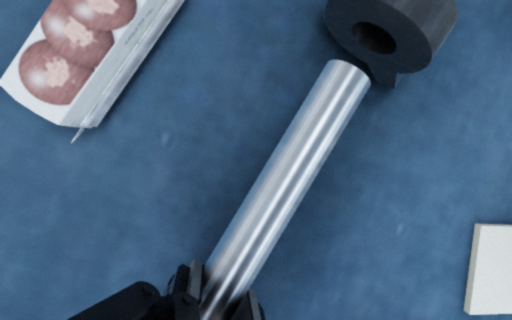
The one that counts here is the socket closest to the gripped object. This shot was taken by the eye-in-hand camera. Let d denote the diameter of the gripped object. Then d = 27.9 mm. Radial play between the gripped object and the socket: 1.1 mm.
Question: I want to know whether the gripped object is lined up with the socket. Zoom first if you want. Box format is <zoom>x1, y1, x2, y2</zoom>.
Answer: <zoom>210, 0, 480, 270</zoom>
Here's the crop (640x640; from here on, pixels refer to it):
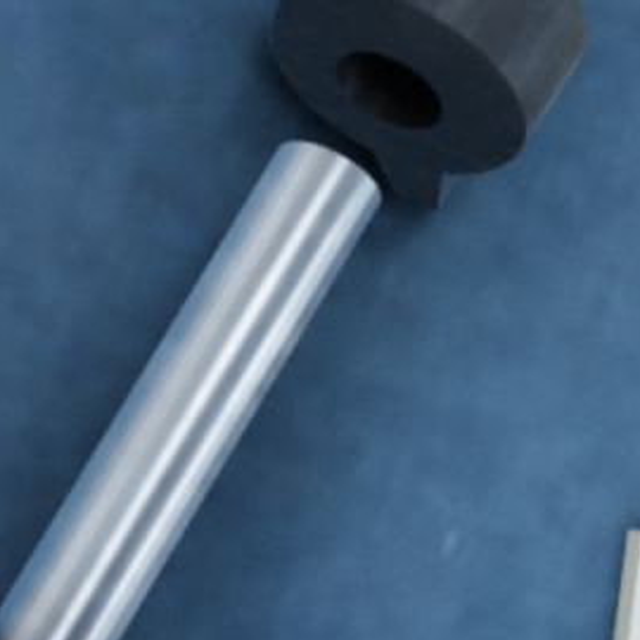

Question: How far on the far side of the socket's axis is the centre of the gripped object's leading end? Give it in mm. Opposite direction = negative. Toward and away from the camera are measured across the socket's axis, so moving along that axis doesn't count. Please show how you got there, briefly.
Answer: Leading end at (328, 175), socket at (387, 91)
Gap along the axis ≈ 30.9 mm
Pushed straight in, it lands at (397, 71)
Its miss has a component of 22.7 px nearer to the camera
Scale that way ≈ 2.07 px/mm
Offset = 22.7 / 2.07 = 11.0 mm
Answer: -11.0

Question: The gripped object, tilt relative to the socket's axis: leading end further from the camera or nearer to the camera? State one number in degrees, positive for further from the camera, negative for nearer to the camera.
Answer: 2

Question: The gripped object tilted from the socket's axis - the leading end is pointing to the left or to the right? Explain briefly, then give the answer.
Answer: Leading end at (328, 175)
50 mm back along its center line: (224, 349)
If it were straight, that would be at (217, 345)
The difference has a component of 7.9 px to the right
At about 4.13 px/mm, that's 7.9 / 4.13 = 1.9 mm
Its tail end leans asin(1.9 / 50) = 2° that way, so its leading end points to the left
Answer: left

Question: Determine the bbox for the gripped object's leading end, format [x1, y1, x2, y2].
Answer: [278, 140, 381, 208]

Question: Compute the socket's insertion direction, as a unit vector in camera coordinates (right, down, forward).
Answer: [0.55, -0.84, 0.01]

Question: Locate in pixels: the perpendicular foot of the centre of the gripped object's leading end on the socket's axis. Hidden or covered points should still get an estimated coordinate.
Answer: (322, 190)

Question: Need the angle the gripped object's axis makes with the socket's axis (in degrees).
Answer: 3

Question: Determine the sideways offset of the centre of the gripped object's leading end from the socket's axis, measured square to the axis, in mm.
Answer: 11.0
